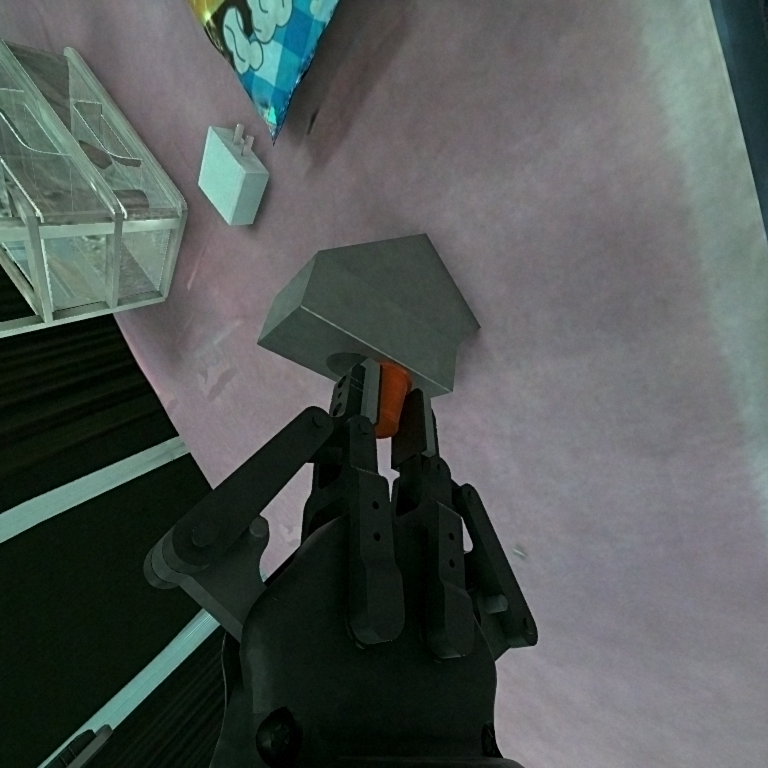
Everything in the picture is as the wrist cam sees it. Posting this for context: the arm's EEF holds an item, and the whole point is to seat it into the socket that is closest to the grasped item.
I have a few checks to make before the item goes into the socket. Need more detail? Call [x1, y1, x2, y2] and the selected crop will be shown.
[270, 290, 500, 520]
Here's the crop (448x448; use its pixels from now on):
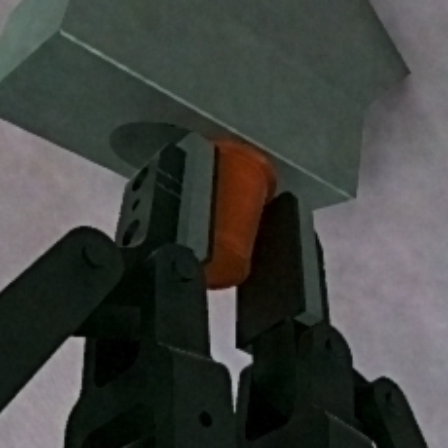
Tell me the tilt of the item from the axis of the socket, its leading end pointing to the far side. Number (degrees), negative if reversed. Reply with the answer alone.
15
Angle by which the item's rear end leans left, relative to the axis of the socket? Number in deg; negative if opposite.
-1
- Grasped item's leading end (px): (219, 177)
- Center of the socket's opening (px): (167, 153)
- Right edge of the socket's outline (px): (226, 165)
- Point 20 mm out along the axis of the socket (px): (152, 220)
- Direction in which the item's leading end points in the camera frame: [0.11, -0.76, 0.64]
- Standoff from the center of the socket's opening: 5.4 mm
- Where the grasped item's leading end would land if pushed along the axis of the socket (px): (222, 159)
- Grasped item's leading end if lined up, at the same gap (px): (163, 170)
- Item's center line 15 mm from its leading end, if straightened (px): (209, 228)
